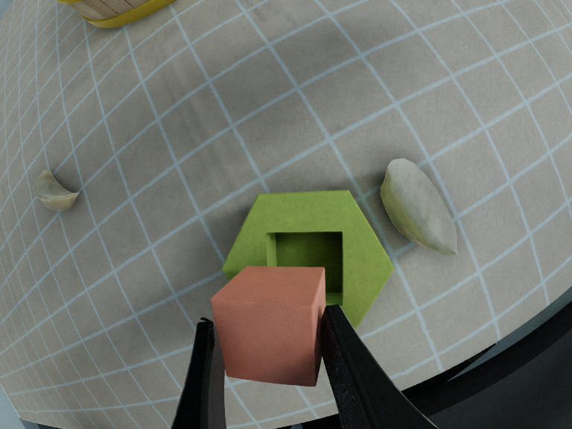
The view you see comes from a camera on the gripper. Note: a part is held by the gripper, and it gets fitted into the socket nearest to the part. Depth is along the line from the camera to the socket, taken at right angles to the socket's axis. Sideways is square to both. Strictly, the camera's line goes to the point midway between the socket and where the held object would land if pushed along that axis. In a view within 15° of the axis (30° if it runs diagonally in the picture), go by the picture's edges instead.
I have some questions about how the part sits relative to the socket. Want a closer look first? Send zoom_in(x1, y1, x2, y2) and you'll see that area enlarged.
zoom_in(180, 190, 410, 420)
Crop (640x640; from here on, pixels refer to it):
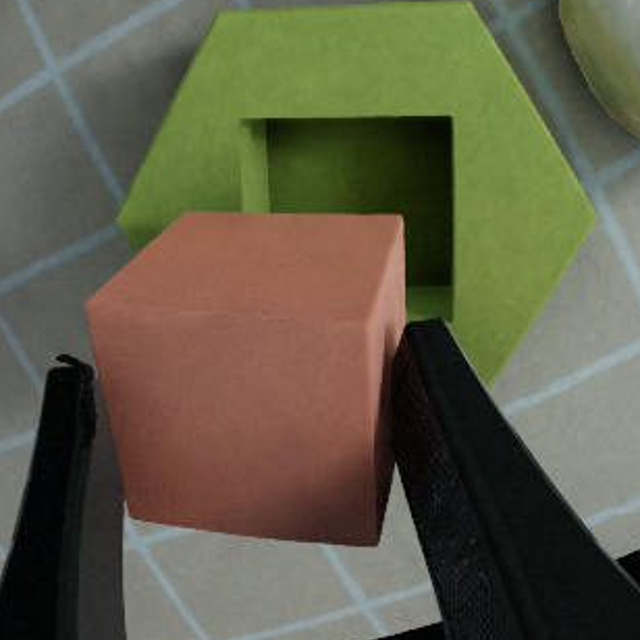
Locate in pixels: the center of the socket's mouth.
x=347, y=223
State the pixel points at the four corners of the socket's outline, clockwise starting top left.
x=238, y=118, x=453, y=114, x=454, y=324, x=248, y=321
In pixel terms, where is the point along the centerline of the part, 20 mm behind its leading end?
x=264, y=377
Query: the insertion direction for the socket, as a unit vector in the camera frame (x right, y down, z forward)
[0.18, -0.03, 0.98]
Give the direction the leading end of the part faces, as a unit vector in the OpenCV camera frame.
[0.23, -0.16, 0.96]
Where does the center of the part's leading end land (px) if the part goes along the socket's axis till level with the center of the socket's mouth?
x=307, y=295
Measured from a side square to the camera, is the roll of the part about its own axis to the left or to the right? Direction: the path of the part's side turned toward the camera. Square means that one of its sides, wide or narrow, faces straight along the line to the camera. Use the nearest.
Left
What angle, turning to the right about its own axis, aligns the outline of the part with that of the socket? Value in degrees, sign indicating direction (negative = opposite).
1
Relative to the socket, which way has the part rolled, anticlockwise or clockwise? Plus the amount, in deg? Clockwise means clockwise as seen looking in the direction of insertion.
1 degree anticlockwise
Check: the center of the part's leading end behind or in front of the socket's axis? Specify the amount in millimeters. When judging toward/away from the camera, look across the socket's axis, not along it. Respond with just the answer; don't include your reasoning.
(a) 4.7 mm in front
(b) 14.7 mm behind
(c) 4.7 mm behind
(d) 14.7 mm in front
b
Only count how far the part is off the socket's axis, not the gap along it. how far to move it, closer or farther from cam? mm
closer, 14.7 mm
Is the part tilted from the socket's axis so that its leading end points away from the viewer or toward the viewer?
Toward
